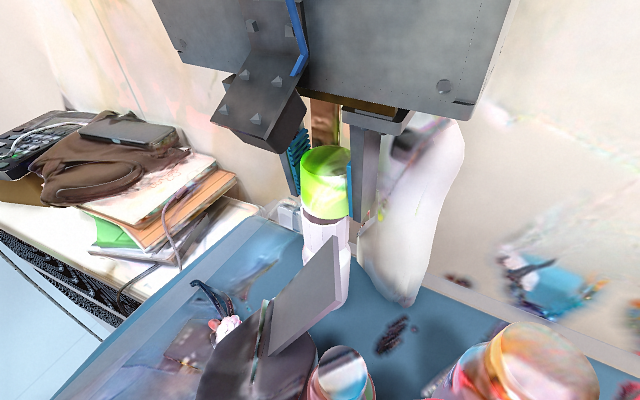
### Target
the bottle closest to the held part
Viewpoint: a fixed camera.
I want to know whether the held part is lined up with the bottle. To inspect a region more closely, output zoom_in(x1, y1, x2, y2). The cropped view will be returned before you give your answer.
zoom_in(260, 150, 380, 270)
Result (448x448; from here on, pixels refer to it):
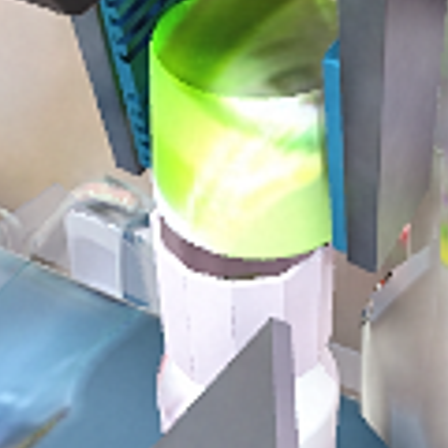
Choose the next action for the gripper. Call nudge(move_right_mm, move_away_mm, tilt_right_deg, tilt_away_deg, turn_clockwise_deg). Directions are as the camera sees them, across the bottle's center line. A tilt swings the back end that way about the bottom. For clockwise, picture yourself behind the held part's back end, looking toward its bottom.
nudge(-3.5, -6.9, 0, 0, 0)
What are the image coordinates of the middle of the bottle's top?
(241, 219)
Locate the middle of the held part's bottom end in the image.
(259, 186)
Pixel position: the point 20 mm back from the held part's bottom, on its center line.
(259, 101)
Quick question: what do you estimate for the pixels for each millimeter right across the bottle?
5.3
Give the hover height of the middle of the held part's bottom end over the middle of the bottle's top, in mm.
2.3
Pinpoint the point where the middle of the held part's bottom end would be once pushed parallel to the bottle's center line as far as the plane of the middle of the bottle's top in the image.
(259, 195)
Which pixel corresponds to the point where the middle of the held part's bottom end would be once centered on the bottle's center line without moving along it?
(241, 210)
